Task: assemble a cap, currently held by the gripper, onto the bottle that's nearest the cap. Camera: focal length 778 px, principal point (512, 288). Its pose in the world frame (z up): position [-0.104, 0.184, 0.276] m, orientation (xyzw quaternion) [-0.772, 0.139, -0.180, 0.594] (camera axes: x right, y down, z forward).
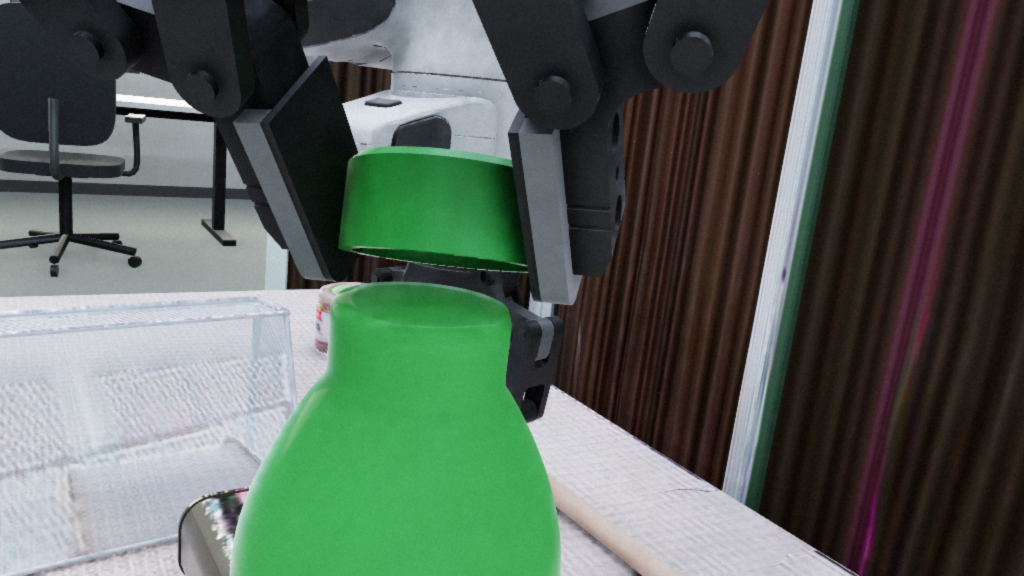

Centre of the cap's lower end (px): (445, 260)
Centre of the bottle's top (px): (423, 302)
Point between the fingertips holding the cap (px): (444, 238)
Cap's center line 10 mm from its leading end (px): (451, 208)
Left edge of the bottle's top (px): (333, 294)
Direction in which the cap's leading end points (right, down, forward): [-0.11, 0.99, -0.03]
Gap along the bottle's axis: 7.8 mm
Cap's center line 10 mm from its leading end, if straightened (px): (450, 208)
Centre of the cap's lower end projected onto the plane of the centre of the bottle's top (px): (441, 300)

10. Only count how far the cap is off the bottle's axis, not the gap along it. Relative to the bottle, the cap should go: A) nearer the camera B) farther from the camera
A

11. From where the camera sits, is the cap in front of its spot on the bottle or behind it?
behind

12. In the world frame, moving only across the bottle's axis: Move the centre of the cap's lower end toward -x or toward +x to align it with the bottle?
-x

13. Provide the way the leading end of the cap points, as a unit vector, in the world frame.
[-0.11, -0.24, -0.96]

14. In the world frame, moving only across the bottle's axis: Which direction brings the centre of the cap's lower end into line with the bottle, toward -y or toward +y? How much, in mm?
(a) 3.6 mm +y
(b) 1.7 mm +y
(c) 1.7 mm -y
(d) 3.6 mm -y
c

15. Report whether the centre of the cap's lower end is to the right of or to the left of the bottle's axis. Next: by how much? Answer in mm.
3.3 mm right

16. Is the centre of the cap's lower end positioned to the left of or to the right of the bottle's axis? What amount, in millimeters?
3.3 mm right

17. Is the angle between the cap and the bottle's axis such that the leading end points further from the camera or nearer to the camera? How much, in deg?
15° nearer

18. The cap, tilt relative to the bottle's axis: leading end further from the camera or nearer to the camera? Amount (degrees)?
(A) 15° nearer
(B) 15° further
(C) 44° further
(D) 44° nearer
A

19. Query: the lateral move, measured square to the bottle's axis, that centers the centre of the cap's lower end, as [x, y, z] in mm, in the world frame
[-4.2, -1.7, 0.0]

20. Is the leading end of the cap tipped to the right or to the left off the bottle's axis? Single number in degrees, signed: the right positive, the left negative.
-1

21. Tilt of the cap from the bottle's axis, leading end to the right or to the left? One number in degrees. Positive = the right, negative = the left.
-1
